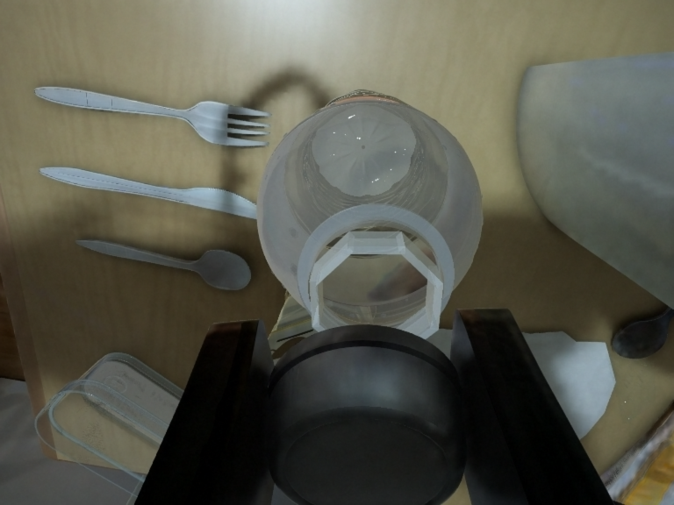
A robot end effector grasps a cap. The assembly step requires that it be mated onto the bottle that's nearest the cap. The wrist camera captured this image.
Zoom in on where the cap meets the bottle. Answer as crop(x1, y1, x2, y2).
crop(190, 125, 570, 505)
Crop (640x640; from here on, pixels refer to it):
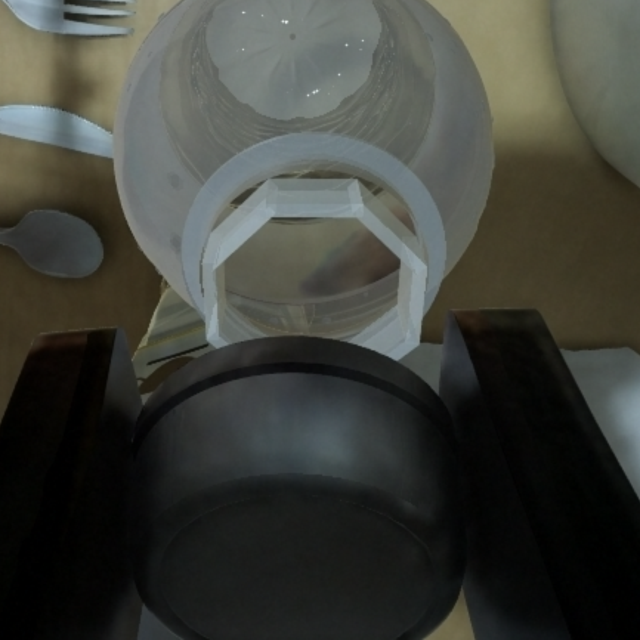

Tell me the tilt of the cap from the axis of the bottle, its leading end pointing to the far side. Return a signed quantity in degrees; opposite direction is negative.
-5

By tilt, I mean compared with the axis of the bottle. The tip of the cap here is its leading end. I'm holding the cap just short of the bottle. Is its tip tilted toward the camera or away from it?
Toward the camera.

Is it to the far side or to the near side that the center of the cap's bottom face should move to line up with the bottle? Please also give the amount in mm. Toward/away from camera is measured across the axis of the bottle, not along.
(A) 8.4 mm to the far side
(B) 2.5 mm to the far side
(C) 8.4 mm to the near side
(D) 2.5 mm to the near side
C

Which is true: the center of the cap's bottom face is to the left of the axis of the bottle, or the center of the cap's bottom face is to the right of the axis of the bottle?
Left

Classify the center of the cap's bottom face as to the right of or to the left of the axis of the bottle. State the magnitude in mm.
Left, 2.4 mm

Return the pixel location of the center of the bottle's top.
[312, 305]

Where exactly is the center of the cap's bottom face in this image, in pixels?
[293, 463]

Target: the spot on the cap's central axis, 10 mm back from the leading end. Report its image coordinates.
[294, 570]

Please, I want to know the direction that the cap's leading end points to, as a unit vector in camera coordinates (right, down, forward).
[0.05, -0.48, 0.87]

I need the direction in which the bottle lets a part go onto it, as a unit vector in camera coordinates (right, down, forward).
[0.06, -0.41, 0.91]

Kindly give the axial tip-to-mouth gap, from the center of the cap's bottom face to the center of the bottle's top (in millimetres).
13.3 mm

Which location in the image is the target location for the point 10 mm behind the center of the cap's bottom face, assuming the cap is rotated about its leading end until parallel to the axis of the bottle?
[293, 562]

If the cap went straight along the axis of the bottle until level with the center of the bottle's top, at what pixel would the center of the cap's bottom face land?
[292, 371]
